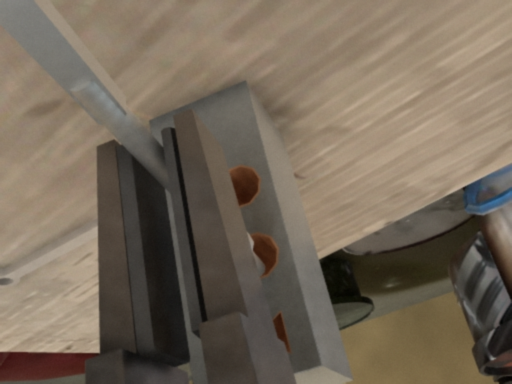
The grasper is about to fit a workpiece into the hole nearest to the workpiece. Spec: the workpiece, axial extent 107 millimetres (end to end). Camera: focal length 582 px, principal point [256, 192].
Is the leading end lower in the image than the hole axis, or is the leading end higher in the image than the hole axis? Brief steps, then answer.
Leading end at [257, 269], hole at [255, 256]
Gap along the axis ≈ 1.1 mm
Pushed straight in, it lands at [258, 270]
Its miss has a component of 14.2 px toward the bottom of the picture
Scale that way ≈ 3.43 px/mm
Offset = 14.2 / 3.43 = 4.1 mm
Answer: lower
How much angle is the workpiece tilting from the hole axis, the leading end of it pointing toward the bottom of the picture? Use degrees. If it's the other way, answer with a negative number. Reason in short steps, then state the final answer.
Leading end at [257, 269]
50 mm back along its center line: [176, 181]
If it were straight, that would be at [176, 207]
The difference has a component of 27.4 px toward the top of the picture
At about 4.47 px/mm, that's 27.4 / 4.47 = 6.1 mm
Its tail end leans asin(6.1 / 50) = 7° that way, so its leading end points toward the bottom of the picture
Answer: +7
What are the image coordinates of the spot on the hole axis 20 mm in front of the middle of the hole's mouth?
[229, 234]
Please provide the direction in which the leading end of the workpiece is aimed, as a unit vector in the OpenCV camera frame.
[0.34, 0.48, 0.81]
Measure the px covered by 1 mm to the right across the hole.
3.3
